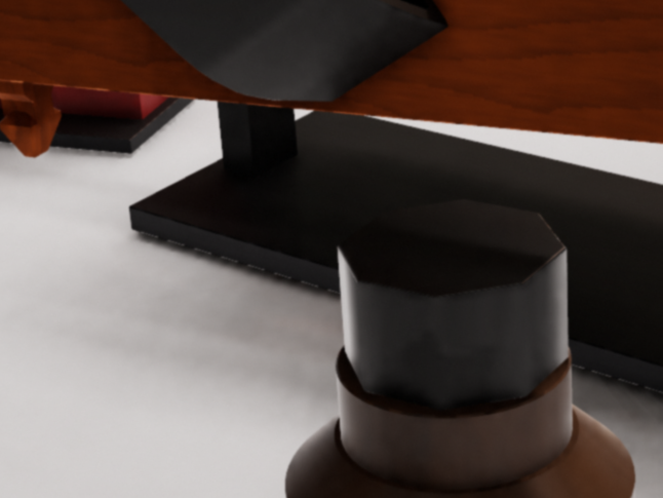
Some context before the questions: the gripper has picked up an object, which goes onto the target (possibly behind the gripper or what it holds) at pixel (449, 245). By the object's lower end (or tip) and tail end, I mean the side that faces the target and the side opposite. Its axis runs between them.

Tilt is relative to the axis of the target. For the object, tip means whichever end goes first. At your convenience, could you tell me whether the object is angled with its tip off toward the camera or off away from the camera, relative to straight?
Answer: Toward
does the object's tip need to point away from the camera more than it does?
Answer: yes
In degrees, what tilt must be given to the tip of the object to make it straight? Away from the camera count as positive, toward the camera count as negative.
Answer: +2.4°
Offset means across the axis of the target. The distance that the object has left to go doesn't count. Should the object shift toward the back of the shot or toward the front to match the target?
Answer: Toward the front
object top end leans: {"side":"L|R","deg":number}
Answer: {"side":"L","deg":2.4}
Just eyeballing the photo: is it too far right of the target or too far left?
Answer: It's too far left.
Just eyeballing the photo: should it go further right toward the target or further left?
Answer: It should go further right.
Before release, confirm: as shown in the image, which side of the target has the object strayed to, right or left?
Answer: Left
